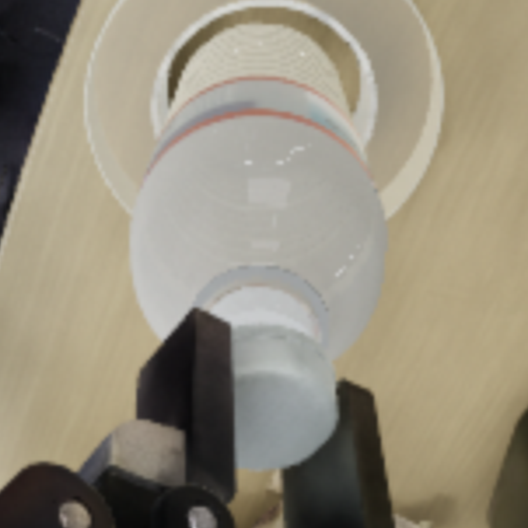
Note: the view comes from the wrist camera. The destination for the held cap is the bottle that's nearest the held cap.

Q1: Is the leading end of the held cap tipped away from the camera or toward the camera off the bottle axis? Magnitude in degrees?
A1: 12.1 degrees toward

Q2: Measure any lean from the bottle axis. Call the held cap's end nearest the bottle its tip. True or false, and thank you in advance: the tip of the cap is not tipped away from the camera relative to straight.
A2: True

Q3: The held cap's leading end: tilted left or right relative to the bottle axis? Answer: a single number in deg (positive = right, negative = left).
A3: -2.6

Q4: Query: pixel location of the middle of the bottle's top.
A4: (258, 360)

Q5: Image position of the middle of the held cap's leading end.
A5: (258, 379)

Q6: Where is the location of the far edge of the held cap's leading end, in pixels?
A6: (258, 429)

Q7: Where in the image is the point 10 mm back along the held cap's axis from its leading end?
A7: (261, 419)

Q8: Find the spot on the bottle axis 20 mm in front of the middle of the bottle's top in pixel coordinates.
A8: (259, 421)

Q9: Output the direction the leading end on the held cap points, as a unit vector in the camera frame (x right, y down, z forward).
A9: [-0.17, -0.55, 0.82]

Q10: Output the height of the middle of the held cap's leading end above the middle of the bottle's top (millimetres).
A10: 7.0

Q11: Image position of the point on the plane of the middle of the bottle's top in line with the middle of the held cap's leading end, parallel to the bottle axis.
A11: (258, 359)

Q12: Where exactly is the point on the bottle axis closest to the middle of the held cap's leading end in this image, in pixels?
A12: (258, 380)

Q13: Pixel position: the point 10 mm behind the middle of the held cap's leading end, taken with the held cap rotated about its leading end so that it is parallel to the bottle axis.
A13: (259, 410)

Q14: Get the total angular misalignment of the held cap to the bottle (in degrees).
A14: 12.4
